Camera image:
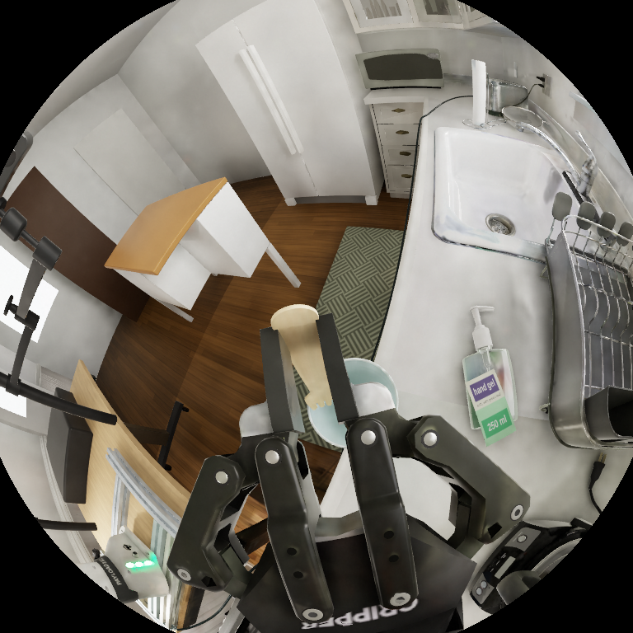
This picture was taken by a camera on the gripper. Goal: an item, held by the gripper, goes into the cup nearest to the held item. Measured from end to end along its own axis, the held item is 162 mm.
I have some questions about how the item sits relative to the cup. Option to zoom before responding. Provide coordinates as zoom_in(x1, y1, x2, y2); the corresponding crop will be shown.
zoom_in(190, 270, 450, 530)
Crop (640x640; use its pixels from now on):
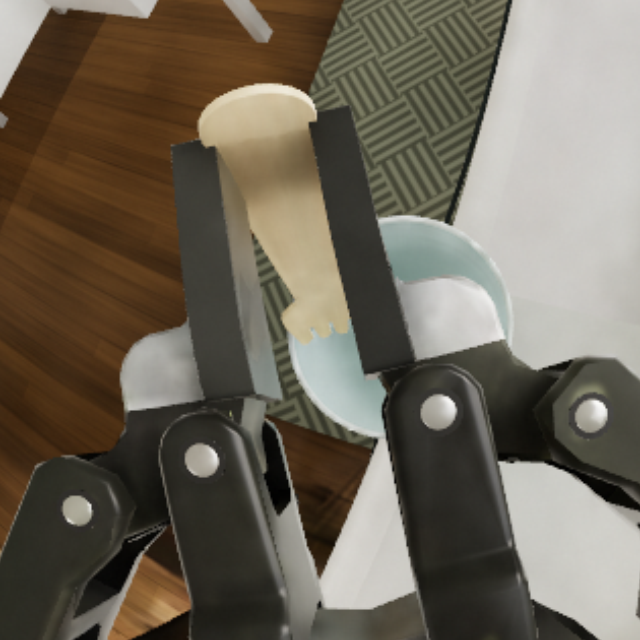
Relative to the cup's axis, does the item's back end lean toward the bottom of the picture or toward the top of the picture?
Up
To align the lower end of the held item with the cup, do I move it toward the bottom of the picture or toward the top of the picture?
Up
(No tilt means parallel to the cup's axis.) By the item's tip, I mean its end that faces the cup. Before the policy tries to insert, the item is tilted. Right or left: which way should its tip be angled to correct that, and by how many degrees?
Right, 12.3 degrees
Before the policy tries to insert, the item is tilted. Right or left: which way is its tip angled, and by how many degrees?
Left, 12.3 degrees
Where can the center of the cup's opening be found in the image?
(396, 325)
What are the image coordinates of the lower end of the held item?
(334, 335)
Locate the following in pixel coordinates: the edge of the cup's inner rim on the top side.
(391, 221)
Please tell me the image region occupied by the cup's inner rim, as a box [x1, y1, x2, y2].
[292, 220, 507, 433]
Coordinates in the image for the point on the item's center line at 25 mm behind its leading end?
(329, 321)
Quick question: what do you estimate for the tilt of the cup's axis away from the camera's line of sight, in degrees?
12.3
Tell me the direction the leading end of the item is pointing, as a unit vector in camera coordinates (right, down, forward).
[0.11, 0.54, 0.84]
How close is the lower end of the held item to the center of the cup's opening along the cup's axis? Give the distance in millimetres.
Hard to tell from nearly end-on: roughly 0 to 8 mm. A side view would help.
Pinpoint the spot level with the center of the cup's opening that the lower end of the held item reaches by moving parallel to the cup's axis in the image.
(337, 336)
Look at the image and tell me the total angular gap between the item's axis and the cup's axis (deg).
13.3
